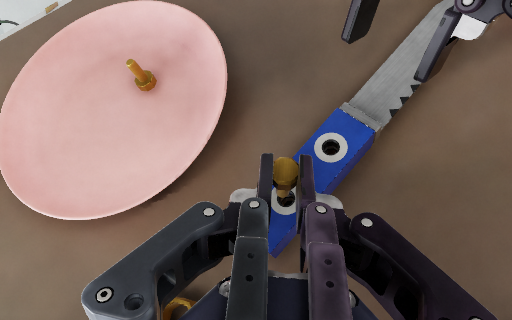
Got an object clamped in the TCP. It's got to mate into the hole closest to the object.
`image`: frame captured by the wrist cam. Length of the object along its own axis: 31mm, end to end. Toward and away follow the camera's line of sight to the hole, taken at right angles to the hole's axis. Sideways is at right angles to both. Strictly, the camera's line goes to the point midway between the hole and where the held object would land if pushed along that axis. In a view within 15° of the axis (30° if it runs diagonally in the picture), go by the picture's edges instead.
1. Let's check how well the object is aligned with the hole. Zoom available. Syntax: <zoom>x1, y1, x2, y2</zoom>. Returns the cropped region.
<zoom>250, 140, 350, 240</zoom>
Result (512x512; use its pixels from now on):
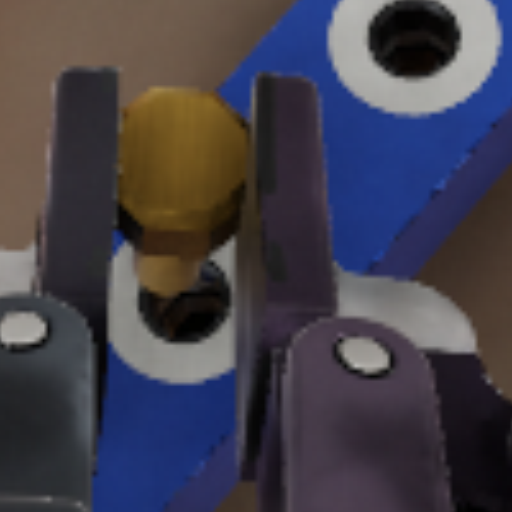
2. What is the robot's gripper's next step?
Swing the object's back end 12.7° left, pivoting on its leading end. Then slide it straight in.
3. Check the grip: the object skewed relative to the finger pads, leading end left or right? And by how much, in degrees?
right, 1.0°
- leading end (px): (166, 269)
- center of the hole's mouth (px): (183, 298)
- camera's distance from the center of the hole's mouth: 22.3 cm
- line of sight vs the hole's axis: 18.0°
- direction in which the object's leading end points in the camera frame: [0.02, 0.47, 0.88]
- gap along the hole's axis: 12.4 mm
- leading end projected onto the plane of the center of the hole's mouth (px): (181, 299)
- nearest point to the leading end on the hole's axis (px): (168, 268)
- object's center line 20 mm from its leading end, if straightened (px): (138, 214)
